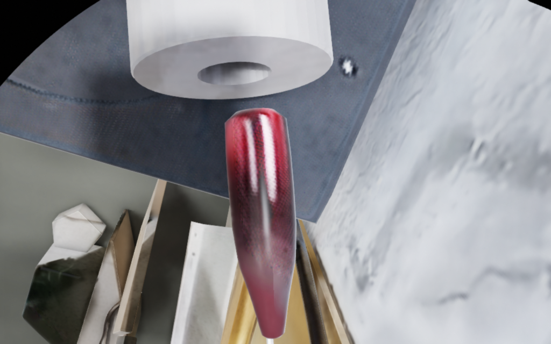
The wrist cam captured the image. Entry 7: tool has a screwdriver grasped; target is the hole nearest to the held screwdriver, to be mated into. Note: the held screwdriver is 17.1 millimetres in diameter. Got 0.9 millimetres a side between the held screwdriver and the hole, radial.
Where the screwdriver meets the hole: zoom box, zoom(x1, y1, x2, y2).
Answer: zoom(80, 0, 420, 340)
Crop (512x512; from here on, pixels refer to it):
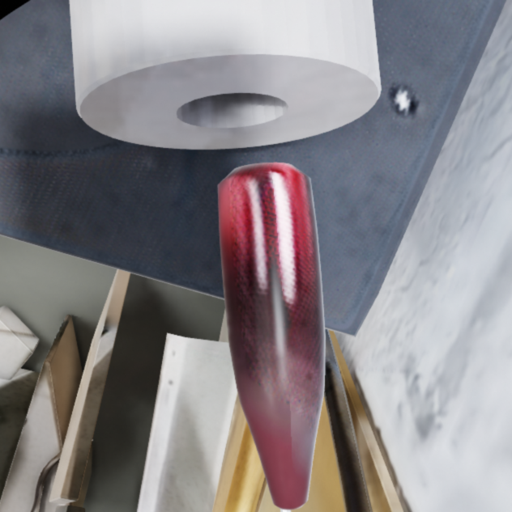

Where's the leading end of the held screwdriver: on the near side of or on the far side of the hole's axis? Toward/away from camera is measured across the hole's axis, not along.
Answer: Far side

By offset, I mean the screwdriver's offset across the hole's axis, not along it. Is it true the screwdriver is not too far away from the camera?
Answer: No

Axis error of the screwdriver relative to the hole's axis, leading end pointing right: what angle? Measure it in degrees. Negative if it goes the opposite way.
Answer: 0

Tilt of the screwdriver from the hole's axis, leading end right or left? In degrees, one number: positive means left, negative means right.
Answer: 0

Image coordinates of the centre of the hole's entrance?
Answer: [232, 111]

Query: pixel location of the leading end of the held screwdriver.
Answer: [263, 168]

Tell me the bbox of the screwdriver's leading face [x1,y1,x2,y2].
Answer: [223, 160, 303, 176]

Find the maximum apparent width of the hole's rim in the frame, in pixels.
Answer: 113 px

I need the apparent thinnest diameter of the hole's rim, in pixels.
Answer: 35 px

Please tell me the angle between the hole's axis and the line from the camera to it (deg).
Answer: 73 deg

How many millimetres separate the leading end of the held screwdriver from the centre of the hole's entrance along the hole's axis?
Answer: 9.0 mm

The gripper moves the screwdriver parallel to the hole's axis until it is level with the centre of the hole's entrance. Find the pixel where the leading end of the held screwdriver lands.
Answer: [258, 118]

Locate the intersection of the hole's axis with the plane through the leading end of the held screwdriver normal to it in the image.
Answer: [236, 164]
